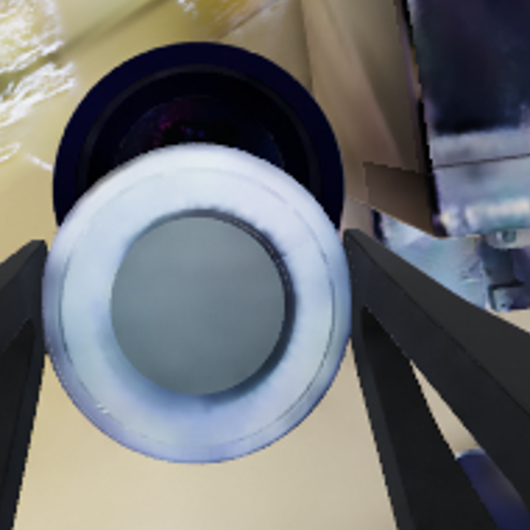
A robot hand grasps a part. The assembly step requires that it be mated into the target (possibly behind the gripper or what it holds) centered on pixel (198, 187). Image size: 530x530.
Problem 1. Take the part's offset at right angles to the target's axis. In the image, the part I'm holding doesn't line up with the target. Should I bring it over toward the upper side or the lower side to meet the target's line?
upper
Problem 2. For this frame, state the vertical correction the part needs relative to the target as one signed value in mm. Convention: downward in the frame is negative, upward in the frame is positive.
+18.4 mm
